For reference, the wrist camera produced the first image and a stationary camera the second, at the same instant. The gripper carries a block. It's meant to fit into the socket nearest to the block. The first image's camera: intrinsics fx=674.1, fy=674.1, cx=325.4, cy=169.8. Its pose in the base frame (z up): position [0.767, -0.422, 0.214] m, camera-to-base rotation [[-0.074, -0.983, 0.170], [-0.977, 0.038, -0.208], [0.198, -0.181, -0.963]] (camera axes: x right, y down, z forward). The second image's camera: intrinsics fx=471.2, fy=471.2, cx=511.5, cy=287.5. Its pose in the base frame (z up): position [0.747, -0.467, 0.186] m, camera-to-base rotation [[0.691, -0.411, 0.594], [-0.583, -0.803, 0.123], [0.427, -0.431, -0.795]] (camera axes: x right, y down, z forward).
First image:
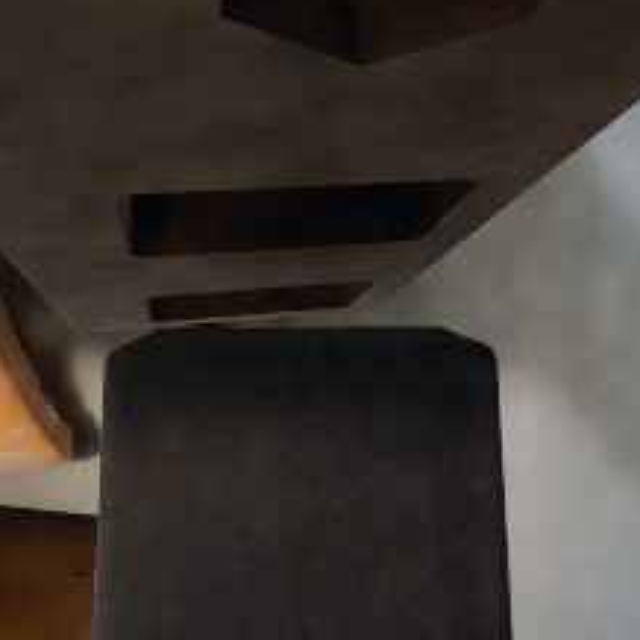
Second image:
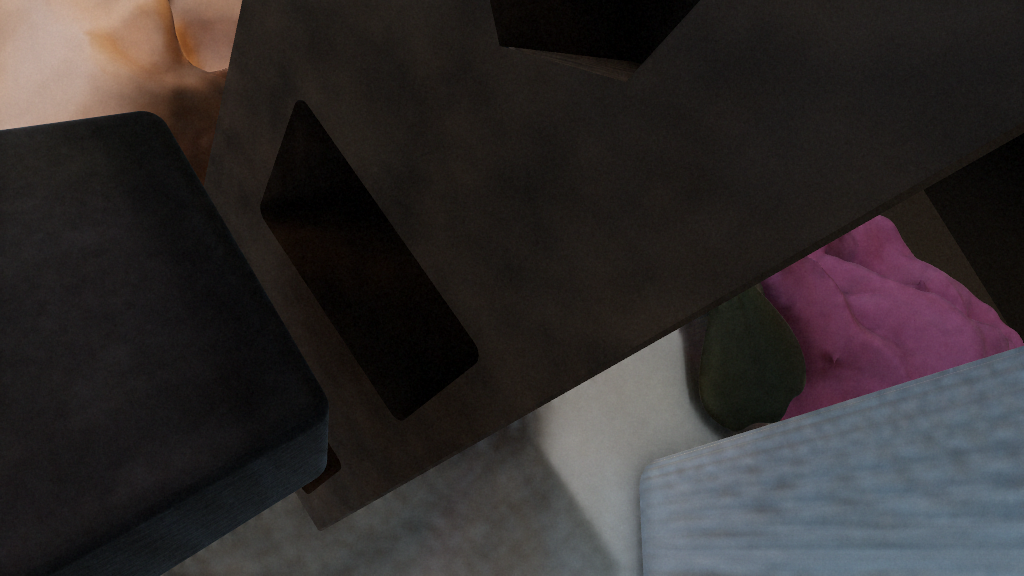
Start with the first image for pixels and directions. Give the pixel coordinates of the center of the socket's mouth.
[293, 221]
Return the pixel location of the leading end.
[302, 333]
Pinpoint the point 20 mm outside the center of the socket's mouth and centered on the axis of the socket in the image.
[306, 353]
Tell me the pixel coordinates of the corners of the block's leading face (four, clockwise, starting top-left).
[102, 346], [149, 328], [446, 323], [499, 340]
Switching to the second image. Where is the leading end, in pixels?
[252, 298]
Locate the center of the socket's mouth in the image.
[352, 272]
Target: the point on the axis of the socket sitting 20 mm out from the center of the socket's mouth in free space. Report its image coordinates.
[232, 313]
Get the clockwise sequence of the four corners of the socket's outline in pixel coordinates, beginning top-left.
[298, 91], [484, 357], [398, 424], [257, 211]
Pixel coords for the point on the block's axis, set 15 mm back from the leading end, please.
[126, 344]
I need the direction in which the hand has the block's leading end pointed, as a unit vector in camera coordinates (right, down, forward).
[0.74, -0.38, 0.56]
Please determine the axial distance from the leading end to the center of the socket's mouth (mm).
17
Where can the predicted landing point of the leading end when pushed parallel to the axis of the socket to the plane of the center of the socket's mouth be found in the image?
[353, 264]
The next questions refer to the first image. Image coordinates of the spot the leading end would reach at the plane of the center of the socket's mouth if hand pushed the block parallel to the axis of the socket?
[290, 219]
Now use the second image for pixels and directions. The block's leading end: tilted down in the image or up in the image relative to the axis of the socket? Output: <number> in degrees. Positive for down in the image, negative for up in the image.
-2
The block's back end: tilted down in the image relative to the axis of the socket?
Yes
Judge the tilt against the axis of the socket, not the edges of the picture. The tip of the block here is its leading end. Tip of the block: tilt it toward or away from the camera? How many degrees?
Away, 14°
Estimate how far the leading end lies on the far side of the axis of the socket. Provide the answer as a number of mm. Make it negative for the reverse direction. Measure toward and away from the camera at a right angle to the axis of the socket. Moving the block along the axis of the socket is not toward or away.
-1
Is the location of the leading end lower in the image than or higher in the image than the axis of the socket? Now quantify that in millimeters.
1 mm higher
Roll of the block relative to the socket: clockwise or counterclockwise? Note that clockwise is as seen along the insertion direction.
Counterclockwise
